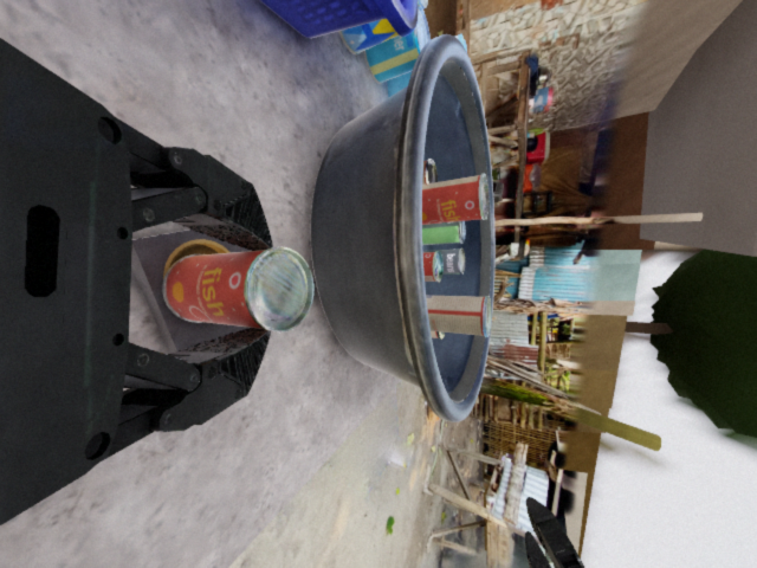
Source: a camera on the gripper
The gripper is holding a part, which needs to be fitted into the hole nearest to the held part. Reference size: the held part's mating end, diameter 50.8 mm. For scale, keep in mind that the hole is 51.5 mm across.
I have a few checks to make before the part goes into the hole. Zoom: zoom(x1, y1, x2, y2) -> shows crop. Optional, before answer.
zoom(90, 140, 330, 380)
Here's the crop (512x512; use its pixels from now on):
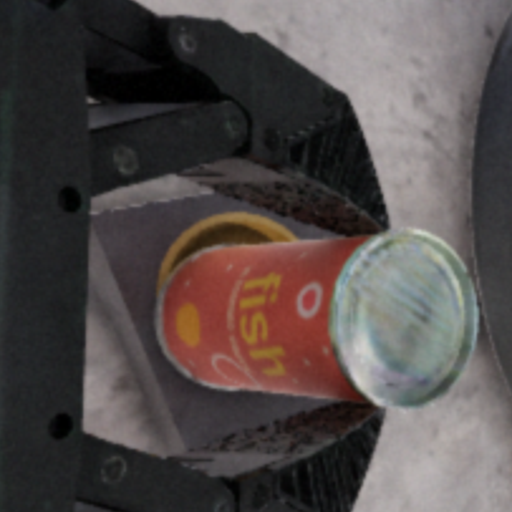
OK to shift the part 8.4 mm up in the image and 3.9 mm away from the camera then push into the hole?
Yes. It's already straight, so go ahead.
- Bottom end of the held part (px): (237, 316)
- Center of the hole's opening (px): (247, 293)
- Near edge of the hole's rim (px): (166, 290)
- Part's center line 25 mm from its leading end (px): (280, 317)
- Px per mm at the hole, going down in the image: 2.8
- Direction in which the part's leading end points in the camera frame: [-0.87, 0.00, 0.48]
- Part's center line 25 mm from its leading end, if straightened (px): (280, 317)
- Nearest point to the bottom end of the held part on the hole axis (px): (248, 293)
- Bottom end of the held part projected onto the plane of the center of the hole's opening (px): (236, 316)
